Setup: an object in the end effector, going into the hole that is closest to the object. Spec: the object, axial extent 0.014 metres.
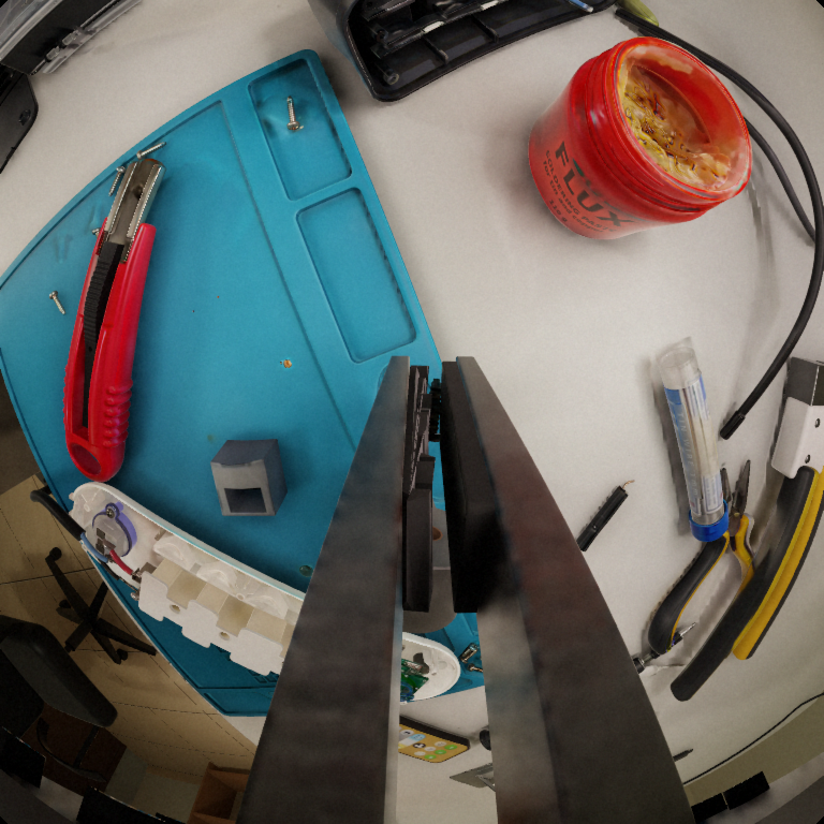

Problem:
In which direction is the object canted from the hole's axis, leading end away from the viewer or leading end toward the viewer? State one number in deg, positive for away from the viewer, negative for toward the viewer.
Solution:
-13
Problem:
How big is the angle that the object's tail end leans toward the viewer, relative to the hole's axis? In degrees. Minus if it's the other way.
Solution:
-13
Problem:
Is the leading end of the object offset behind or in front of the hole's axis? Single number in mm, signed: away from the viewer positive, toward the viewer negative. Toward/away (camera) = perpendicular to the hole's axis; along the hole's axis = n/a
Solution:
3.2
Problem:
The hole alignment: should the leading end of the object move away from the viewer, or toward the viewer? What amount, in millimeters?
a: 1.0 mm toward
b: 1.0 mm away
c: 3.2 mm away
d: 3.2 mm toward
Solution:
d
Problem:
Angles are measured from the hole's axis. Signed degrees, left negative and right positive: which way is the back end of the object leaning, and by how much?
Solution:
-7°
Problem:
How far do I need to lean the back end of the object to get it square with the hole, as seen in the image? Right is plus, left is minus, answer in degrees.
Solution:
7°
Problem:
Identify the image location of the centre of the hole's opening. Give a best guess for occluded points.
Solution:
(426, 532)
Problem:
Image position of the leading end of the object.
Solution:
(431, 441)
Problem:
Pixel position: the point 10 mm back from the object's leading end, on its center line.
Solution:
(436, 395)
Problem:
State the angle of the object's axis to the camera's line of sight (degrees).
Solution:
84
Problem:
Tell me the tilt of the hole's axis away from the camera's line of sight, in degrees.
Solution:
58
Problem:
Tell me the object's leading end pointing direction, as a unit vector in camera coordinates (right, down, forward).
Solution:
[-0.11, 0.99, 0.03]
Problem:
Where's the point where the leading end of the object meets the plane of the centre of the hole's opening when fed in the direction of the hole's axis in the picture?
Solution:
(411, 521)
